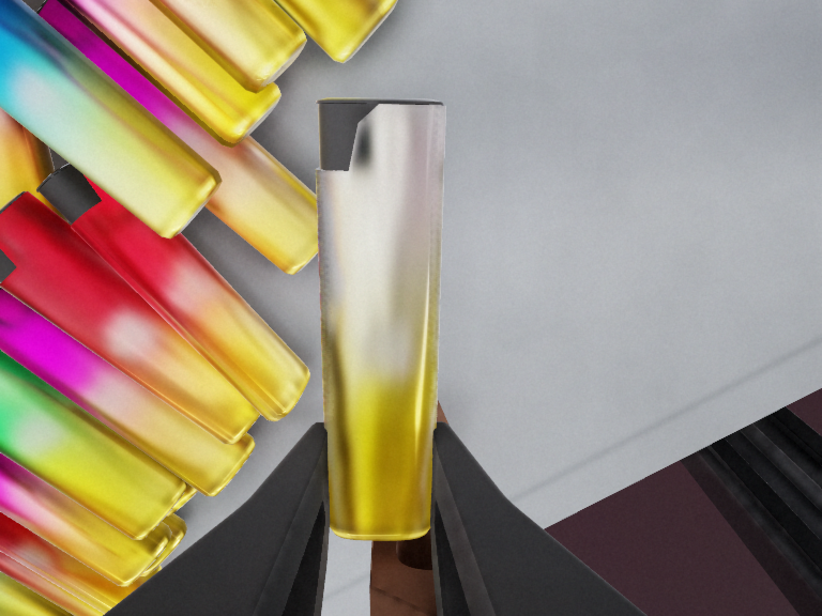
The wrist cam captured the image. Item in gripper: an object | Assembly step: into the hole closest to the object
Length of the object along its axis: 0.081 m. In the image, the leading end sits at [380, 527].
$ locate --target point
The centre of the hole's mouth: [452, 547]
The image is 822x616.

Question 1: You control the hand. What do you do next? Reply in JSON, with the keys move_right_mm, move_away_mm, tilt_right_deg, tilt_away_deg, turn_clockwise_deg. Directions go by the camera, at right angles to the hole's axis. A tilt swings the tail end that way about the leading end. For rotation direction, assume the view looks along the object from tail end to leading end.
{"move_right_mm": 14.5, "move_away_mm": 0.7, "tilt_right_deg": 0, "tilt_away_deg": -4, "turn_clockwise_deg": 0}

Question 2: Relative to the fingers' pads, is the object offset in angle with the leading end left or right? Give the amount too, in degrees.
0°
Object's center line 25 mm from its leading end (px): [380, 414]
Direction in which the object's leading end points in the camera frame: [-0.01, 0.95, 0.30]
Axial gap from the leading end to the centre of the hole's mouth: 5 mm
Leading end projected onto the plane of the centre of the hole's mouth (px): [381, 548]
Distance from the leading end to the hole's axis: 14 mm
